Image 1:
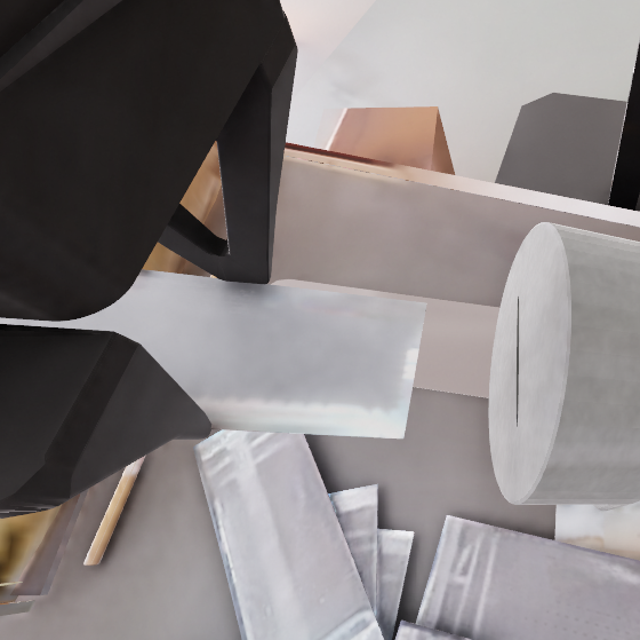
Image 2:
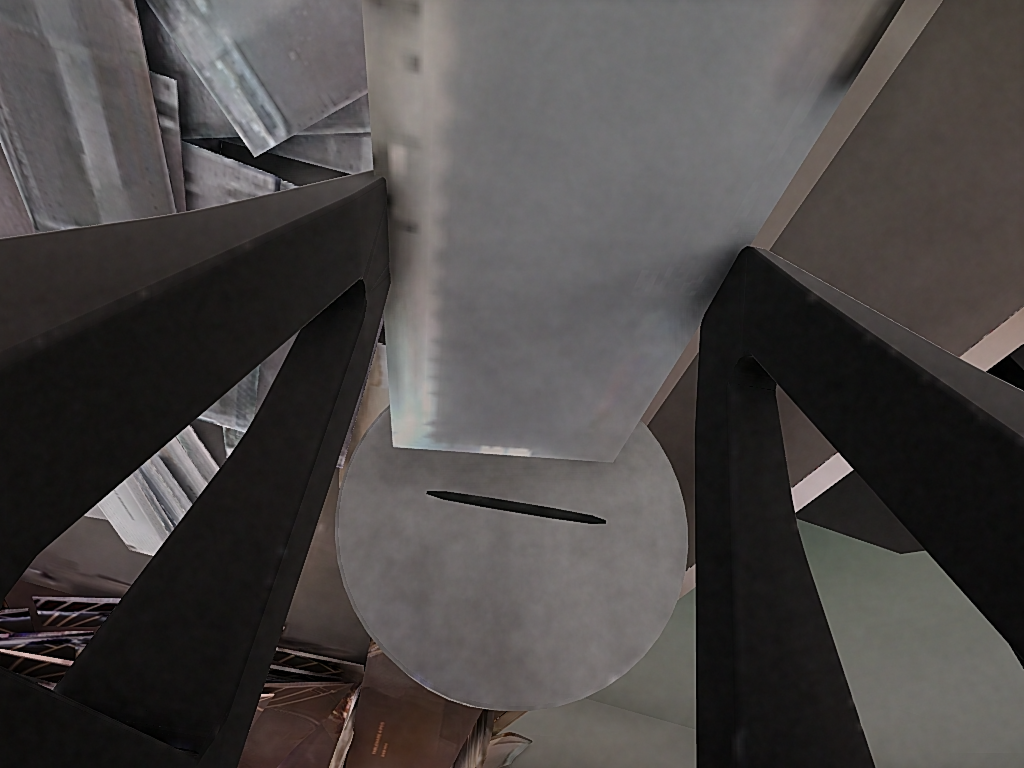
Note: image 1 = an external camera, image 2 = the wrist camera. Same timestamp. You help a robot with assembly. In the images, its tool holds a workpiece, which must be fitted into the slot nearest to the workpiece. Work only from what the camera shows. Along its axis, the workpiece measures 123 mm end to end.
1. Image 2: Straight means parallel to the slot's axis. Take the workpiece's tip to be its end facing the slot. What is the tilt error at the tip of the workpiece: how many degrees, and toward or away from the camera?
5.3° toward the camera
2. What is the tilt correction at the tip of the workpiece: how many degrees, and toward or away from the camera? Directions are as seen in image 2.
5.3° away from the camera
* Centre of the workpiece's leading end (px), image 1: (416, 364)
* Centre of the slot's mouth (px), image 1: (517, 356)
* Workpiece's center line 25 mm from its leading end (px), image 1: (332, 356)
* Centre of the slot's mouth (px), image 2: (516, 507)
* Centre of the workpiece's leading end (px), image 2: (505, 453)
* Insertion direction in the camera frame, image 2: [-0.10, 0.50, 0.86]
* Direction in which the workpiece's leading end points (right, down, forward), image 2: [-0.14, 0.57, 0.81]
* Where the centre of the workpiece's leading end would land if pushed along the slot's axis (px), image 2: (493, 502)
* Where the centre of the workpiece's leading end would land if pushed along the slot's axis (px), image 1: (517, 373)
